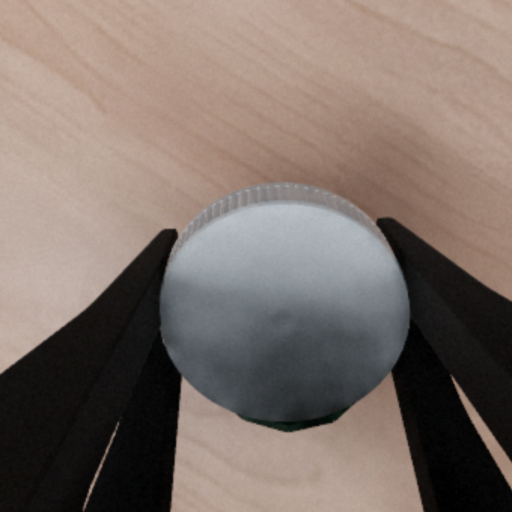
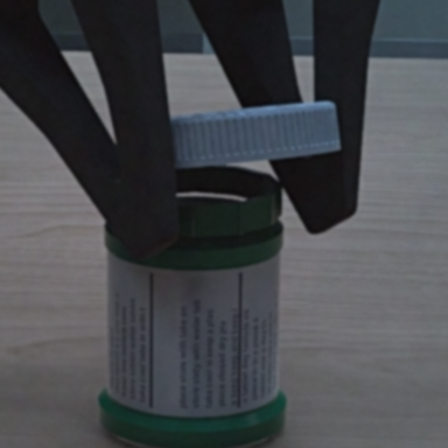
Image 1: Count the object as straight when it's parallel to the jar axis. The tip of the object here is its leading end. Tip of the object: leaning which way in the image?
Right

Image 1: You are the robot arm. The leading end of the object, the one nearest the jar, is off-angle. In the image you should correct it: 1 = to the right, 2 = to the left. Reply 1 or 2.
2

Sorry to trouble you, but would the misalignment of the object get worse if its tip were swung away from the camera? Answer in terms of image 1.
No

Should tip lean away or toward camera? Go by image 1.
away

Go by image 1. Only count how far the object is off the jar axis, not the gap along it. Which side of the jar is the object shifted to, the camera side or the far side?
The camera side, 12.8 mm.

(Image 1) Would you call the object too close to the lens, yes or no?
Yes
